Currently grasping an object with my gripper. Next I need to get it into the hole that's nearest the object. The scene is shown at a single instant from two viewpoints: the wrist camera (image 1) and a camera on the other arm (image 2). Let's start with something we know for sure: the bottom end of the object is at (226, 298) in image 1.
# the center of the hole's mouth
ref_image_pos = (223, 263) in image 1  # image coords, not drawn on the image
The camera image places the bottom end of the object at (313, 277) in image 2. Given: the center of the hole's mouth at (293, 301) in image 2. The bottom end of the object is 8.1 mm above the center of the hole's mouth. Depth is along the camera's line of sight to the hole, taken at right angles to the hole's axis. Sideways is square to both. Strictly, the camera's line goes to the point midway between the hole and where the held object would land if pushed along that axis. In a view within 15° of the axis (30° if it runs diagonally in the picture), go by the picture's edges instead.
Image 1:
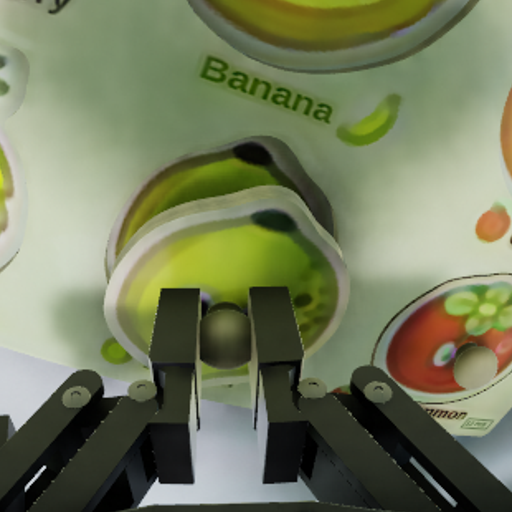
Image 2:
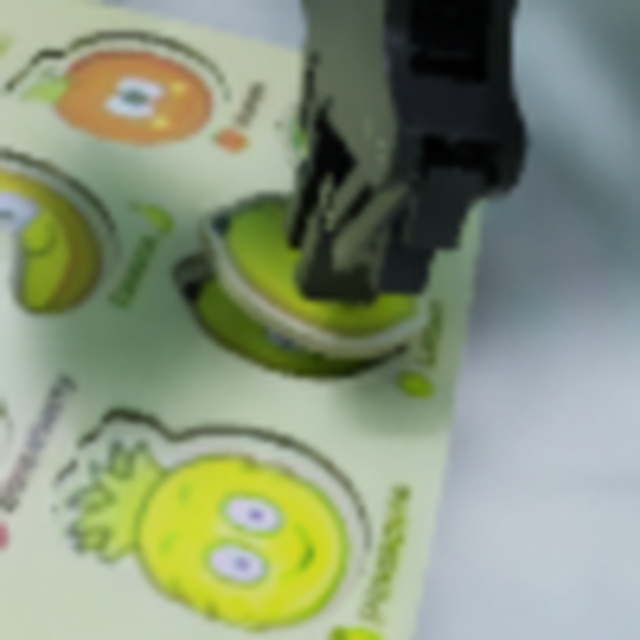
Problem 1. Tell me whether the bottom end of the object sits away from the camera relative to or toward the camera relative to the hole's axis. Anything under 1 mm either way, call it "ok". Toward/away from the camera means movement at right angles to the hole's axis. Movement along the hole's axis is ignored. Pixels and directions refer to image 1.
Away
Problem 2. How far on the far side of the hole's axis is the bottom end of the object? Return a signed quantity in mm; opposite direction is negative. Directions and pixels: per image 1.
+3.2
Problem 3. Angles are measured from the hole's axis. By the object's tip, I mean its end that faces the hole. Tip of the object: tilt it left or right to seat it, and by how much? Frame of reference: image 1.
Left by 4°
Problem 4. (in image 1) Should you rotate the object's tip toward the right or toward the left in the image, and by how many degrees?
Toward the left, 4°
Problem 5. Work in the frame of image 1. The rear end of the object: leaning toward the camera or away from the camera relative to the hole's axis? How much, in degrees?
Away, 9°
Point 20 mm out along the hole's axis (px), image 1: (231, 324)
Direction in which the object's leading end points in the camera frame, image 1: [-0.01, -0.58, 0.81]
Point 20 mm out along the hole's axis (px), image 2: (310, 237)
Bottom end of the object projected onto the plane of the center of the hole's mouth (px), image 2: (306, 302)
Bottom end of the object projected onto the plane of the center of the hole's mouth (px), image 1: (223, 276)
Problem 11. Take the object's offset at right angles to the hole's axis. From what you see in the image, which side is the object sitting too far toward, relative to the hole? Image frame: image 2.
The right
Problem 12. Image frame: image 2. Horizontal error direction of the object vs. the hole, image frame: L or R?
R
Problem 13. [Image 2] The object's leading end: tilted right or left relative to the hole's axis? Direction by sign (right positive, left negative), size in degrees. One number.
-10
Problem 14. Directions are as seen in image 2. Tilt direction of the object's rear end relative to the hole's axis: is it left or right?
Right
